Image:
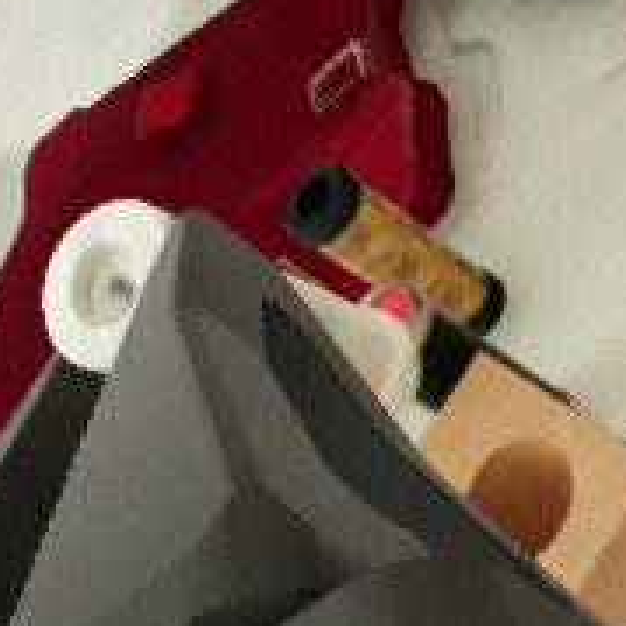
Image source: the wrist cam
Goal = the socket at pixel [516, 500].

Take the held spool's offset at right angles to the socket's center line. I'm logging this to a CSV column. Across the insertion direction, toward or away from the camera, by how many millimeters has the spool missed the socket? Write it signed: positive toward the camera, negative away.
-10.8
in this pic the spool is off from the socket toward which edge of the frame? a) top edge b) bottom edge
a
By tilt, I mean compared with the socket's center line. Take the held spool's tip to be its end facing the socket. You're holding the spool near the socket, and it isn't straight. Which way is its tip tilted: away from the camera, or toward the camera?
away
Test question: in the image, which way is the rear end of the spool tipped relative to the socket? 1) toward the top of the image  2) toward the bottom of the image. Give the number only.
2
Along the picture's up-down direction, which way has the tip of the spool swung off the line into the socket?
Upward
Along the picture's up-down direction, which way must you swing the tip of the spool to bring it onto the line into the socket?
Downward
